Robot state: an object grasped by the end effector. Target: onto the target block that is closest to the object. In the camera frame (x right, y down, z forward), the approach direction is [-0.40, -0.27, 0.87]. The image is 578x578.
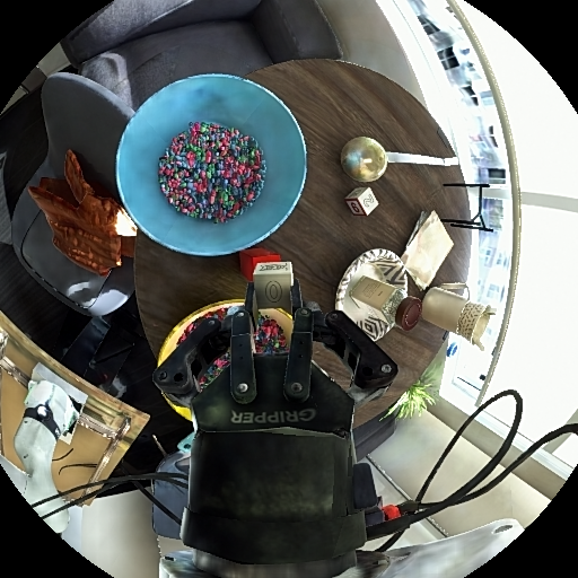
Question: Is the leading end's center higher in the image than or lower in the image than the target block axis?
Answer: lower

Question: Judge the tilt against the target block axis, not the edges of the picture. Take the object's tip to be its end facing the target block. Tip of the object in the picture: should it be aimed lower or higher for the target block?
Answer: lower

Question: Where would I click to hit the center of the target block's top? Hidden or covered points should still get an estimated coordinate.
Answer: [267, 270]

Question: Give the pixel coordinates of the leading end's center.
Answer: [274, 278]

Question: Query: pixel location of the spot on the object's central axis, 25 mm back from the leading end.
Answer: [273, 289]

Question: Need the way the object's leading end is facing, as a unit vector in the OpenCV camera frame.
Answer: [-0.03, -0.39, 0.92]

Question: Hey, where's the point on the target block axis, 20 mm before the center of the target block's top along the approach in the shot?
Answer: [274, 274]

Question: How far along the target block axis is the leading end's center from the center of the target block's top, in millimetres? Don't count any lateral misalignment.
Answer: Hard to tell from this far: probably 9 to 32 mm. A closer look would help.

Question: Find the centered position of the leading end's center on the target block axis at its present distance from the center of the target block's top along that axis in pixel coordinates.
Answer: [276, 276]

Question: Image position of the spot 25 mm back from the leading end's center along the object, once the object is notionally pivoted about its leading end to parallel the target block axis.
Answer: [285, 285]
